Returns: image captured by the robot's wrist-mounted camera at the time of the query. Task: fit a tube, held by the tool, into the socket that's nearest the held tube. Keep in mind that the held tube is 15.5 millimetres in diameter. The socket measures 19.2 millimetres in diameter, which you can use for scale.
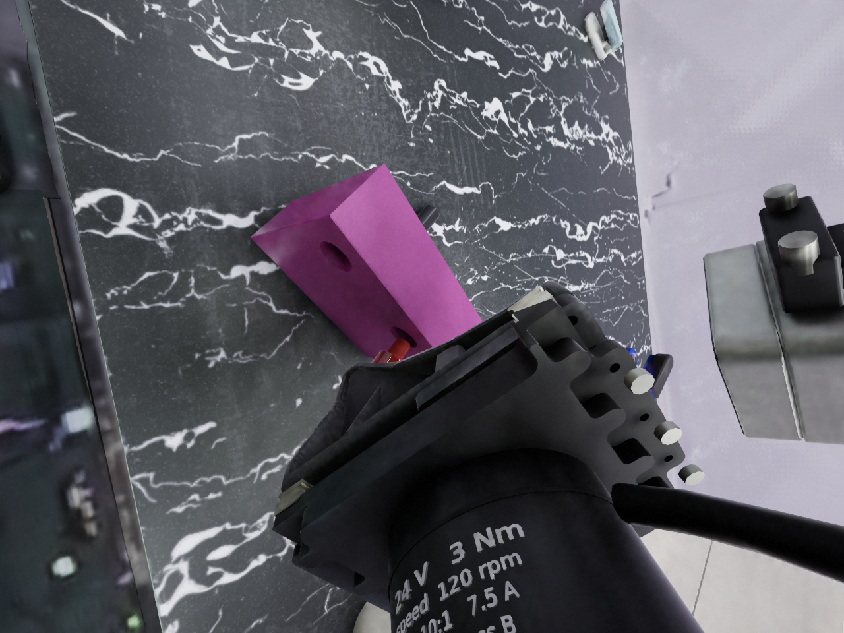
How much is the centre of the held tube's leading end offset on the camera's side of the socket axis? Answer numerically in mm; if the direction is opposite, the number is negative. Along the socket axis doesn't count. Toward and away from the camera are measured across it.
3.4
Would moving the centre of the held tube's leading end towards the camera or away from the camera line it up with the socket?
away
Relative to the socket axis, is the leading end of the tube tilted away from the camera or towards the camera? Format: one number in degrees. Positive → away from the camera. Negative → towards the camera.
1
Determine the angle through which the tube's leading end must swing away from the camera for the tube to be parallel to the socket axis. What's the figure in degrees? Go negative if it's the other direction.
-1
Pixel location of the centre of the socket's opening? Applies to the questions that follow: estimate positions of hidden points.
(403, 337)
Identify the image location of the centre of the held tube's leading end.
(403, 342)
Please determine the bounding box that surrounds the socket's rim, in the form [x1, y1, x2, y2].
[389, 326, 417, 348]
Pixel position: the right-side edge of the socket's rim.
(416, 347)
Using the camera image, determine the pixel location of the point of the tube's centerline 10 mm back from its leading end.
(393, 356)
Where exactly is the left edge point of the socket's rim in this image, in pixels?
(389, 327)
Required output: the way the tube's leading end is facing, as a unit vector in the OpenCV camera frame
[0.53, -0.73, 0.43]
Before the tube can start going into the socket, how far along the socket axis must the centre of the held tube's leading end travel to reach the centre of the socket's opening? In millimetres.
3.4 mm
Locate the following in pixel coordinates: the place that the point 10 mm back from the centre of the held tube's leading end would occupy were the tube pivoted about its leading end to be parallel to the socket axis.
(393, 356)
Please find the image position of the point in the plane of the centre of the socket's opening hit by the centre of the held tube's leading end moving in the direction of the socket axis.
(407, 337)
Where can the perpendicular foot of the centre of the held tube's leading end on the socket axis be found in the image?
(399, 341)
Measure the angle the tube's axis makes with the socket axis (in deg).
1
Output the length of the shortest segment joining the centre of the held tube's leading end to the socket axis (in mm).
3.9
